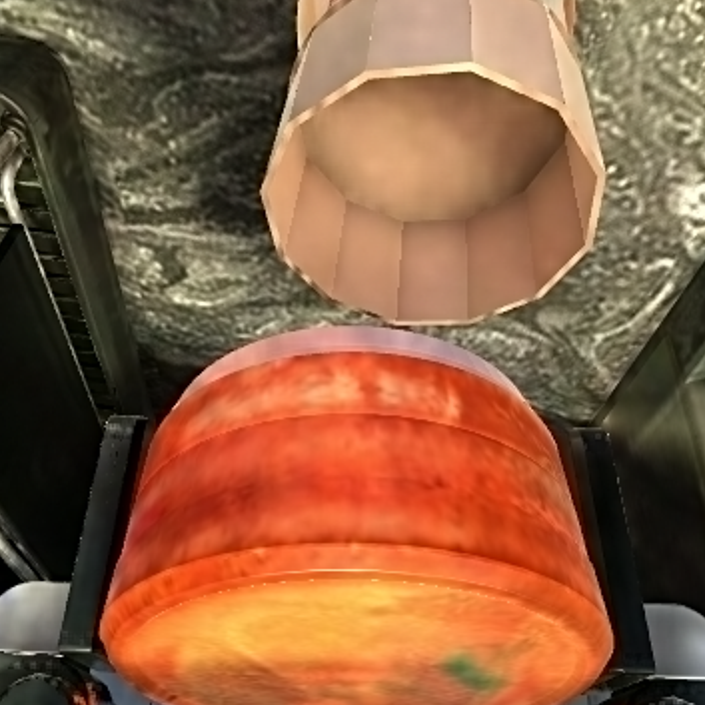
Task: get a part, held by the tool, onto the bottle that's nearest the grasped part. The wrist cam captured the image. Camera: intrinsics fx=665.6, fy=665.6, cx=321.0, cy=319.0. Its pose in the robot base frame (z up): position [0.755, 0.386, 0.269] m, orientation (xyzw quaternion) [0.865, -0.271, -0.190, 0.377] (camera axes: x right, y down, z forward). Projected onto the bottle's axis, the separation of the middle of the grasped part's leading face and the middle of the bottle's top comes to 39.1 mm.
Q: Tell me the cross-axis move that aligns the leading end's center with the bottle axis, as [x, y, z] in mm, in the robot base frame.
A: [22.5, 12.3, 0.0]
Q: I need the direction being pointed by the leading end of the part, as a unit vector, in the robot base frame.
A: [-0.12, 0.00, -0.99]
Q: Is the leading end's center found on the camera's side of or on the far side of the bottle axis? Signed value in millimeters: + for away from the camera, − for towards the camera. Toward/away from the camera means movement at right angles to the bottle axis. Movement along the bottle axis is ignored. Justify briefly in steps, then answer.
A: Leading end at (350, 451), bottle at (426, 218)
Gap along the axis ≈ 39.1 mm
Pushed straight on, it lands at (367, 295)
Its miss has a component of 80.7 px away from the camera
Scale that way ≈ 3.47 px/mm
Offset = 80.7 / 3.47 = 23.3 mm
Answer: 23.3
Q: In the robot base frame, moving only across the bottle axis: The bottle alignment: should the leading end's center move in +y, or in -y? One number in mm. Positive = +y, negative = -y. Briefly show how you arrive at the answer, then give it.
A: Move right ≈ 10.8 mm, along [0.80, -0.59, 0.00]
Move away from the camera ≈ -23.2 mm, along [-0.59, -0.80, 0.00]
y: 10.8 × -0.59 + -23.2 × -0.8 = 12.2 mm
Answer: 12.2
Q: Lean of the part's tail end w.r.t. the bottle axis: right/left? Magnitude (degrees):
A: right, 6°
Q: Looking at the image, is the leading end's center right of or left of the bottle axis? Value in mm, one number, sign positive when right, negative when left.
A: -10.8
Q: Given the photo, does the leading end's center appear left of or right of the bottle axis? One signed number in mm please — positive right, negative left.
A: -10.8
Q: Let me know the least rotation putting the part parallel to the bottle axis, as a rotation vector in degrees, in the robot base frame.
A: [0, -7, 0]
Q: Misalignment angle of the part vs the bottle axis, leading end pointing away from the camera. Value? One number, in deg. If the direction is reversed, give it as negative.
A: 4
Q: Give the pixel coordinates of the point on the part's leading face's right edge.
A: (533, 453)
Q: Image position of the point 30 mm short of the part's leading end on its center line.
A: (351, 618)
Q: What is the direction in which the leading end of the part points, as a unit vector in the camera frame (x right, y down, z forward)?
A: [0.03, -0.71, 0.71]
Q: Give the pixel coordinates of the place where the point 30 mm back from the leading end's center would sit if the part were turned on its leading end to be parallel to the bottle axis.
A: (331, 622)
